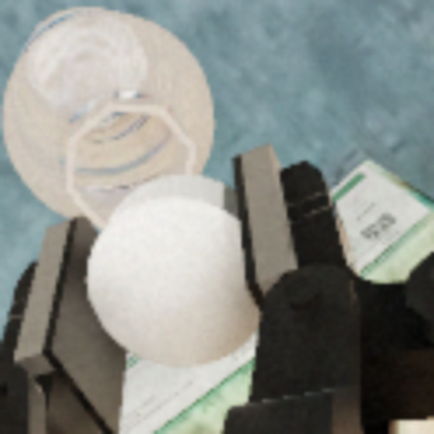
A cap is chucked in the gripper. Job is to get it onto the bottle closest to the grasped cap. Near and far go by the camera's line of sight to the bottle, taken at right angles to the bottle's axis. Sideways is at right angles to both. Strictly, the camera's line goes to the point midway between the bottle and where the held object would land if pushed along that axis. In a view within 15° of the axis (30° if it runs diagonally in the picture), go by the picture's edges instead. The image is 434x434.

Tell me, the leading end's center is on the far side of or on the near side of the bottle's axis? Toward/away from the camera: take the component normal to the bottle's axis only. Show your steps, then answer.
Leading end at x=186, y=256, bottle at x=130, y=168
Gap along the axis ≈ 8.1 mm
Pushed straight on, it lands at x=180, y=243
Its miss has a component of 89.3 px to the far side
Scale that way ≈ 5.2 px/mm
Offset = 89.3 / 5.2 = 17.2 mm
So: far side
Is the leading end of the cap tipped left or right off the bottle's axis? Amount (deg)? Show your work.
Leading end at x=186, y=256
10 mm back along its center line: x=179, y=278
If it were straight, that would be at x=196, y=275
The difference has a component of 16.3 px left
At about 6.0 px/mm, that's 16.3 / 6.0 = 2.7 mm
Its rear end leans asin(2.7 / 10) = 16° that way, so its leading end points right
So: right, 16 degrees
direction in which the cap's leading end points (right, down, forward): [0.22, -0.25, 0.94]
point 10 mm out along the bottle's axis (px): x=135, y=180
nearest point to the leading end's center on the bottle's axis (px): x=134, y=177
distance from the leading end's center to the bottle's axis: 17.3 mm
